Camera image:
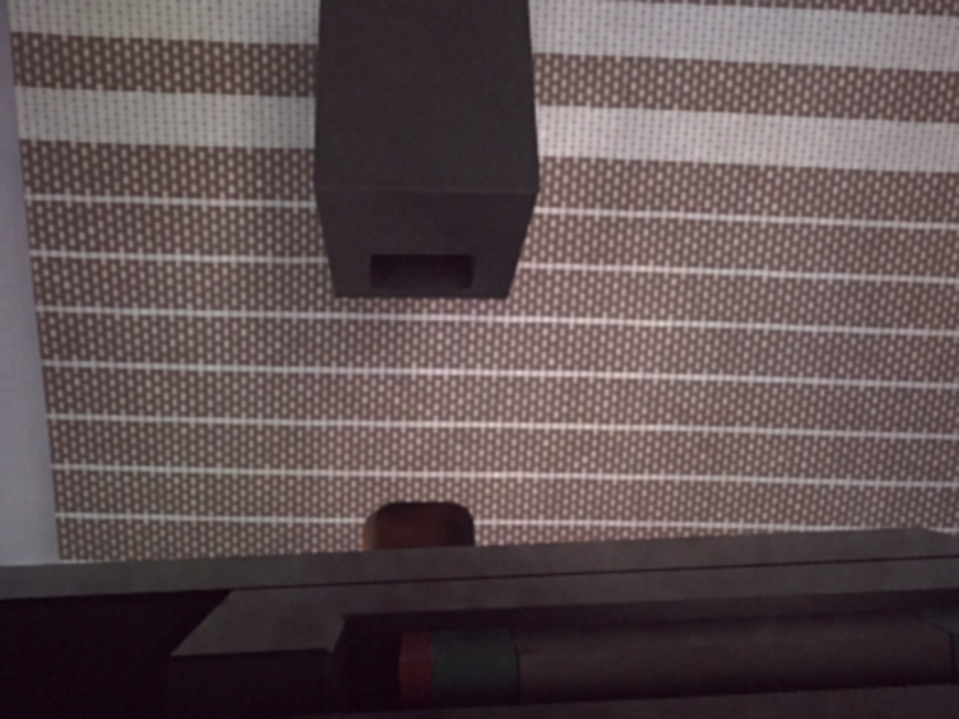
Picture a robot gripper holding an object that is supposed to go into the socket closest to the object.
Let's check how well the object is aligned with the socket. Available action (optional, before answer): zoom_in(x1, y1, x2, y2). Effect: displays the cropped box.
zoom_in(260, 210, 610, 560)
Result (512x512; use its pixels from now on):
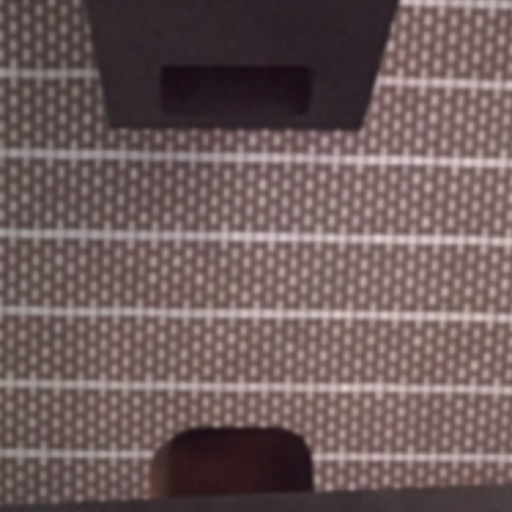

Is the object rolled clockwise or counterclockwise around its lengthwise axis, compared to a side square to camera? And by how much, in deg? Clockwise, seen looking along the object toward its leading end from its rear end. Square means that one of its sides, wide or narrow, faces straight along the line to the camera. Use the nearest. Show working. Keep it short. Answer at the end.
Across its leading end, its midline runs from (162,431) to (293,434)
Square to the camera, that would run from (160,435) to (297,430)
So it's rolled about 17° clockwise
=> Clockwise, 17°

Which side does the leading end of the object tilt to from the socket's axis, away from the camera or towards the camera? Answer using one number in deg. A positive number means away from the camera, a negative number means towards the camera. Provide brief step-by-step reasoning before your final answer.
If it were straight, the object would be seen about 81° from end-on
It's seen about 80° from end-on
Its rear end leans 81 - 80 = 1° towards the camera, so its leading end points away from the camera
=> +1

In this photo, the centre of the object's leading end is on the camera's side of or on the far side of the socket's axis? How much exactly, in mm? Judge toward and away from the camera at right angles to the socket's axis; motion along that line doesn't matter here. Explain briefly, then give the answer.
Leading end at (228,432), socket at (235,91)
Gap along the axis ≈ 34.2 mm
Pushed straight in, it lands at (226,123)
Its miss has a component of 31.7 px away from the camera
Scale that way ≈ 3.83 px/mm
Offset = 31.7 / 3.83 = 8.3 mm
=> Far side, 8.3 mm

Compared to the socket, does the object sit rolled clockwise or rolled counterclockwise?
Clockwise
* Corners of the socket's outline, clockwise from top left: (155,64), (317,65), (308,116), (160,115)
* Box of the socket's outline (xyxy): [155, 64, 317, 116]
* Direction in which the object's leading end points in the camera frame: [-0.05, -0.94, 0.34]
